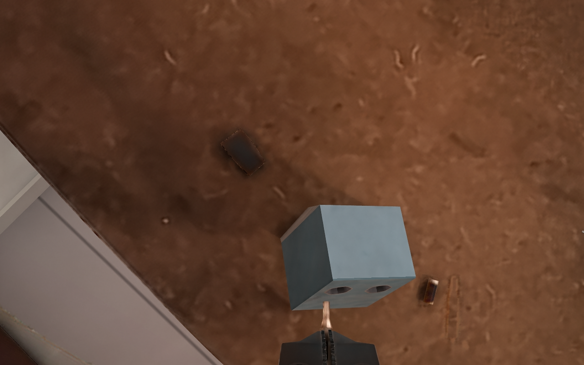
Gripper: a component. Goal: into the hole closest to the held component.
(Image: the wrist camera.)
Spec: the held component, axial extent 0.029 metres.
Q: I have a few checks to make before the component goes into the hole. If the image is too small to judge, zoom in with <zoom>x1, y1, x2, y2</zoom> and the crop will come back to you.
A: <zoom>290, 265, 390, 365</zoom>
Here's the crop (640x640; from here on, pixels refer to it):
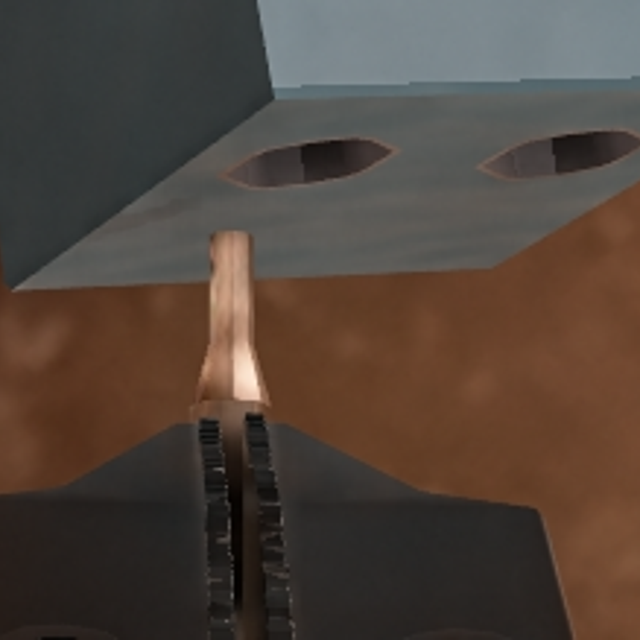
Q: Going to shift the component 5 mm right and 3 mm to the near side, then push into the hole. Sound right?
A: Not yet. Tilt the component's back end 9 deg right, pivoting on its leading end. Then make that move, and slide it straight in.
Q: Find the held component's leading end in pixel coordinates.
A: x=231, y=236
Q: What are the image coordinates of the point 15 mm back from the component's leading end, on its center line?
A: x=230, y=509
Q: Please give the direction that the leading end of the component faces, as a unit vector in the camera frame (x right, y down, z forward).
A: [0.02, -0.91, 0.41]
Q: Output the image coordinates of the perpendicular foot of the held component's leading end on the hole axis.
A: x=317, y=210
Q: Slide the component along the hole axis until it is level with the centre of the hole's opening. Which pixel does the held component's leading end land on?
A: x=223, y=188
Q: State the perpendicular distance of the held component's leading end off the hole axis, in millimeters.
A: 6 mm
